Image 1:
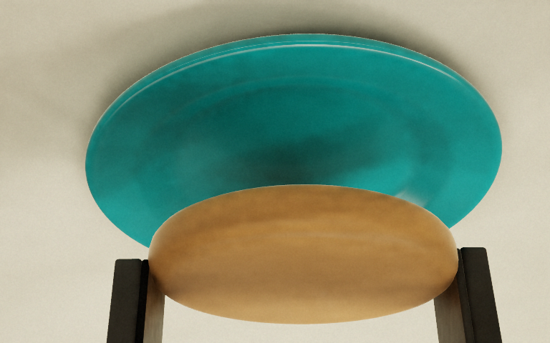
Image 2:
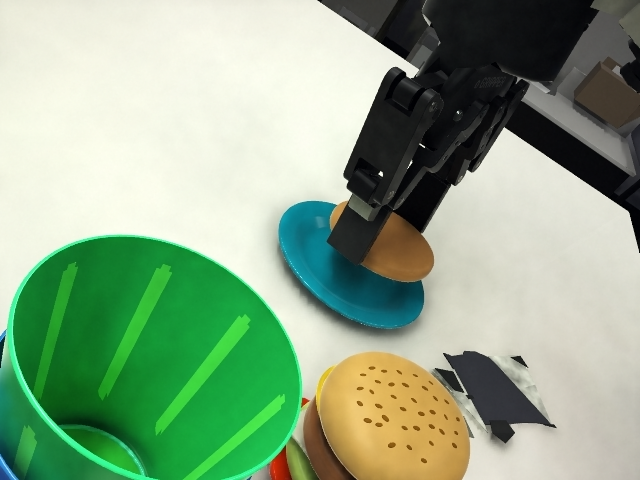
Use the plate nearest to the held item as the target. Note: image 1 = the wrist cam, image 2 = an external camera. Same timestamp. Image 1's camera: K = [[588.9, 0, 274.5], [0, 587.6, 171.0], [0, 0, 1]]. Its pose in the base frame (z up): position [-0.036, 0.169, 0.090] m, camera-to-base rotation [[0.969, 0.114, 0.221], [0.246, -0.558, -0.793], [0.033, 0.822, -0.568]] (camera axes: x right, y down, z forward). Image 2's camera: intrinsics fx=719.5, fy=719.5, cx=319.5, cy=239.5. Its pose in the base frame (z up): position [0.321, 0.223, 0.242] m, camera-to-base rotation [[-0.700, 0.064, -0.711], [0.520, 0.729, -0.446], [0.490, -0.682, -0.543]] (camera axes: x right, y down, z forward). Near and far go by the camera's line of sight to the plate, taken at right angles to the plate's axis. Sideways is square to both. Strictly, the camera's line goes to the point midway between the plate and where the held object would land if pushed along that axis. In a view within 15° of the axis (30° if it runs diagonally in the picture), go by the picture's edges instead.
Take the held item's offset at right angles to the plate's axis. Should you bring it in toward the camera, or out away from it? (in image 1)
Out away from it
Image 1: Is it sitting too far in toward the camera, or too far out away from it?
Too far in toward the camera
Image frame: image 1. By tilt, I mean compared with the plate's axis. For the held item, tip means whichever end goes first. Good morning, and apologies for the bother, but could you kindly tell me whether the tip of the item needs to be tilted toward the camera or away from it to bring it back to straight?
Away
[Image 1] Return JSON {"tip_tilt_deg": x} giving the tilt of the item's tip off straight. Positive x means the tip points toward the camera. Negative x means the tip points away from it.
{"tip_tilt_deg": 6}
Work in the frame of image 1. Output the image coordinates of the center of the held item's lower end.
(301, 245)
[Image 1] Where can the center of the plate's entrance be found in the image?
(295, 191)
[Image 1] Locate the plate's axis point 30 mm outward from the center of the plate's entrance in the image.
(302, 305)
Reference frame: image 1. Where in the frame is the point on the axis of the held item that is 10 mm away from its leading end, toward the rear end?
(301, 289)
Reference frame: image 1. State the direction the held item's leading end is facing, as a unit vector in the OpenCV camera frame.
[0.01, -0.88, 0.48]
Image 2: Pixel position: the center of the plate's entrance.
(354, 259)
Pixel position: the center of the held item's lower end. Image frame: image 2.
(378, 246)
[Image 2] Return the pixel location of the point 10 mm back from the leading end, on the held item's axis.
(386, 232)
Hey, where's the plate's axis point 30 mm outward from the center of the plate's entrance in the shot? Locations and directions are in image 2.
(381, 224)
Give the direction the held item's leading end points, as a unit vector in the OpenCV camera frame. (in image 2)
[-0.44, 0.76, 0.48]
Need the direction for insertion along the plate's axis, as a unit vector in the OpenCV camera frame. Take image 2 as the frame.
[-0.49, 0.68, 0.54]
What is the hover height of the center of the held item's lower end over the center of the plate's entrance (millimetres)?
19 mm
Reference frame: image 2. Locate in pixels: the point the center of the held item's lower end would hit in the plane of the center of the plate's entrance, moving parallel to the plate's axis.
(361, 267)
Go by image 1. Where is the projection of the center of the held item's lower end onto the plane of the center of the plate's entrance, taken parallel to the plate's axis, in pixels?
(296, 176)
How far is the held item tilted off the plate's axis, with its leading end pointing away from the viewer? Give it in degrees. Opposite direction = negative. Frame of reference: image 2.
-4
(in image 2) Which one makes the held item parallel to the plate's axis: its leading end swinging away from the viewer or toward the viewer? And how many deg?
away, 4 degrees
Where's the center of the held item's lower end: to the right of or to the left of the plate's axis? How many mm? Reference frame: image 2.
right, 6 mm
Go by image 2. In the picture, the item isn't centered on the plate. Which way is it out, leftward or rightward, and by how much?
Rightward, 6 mm
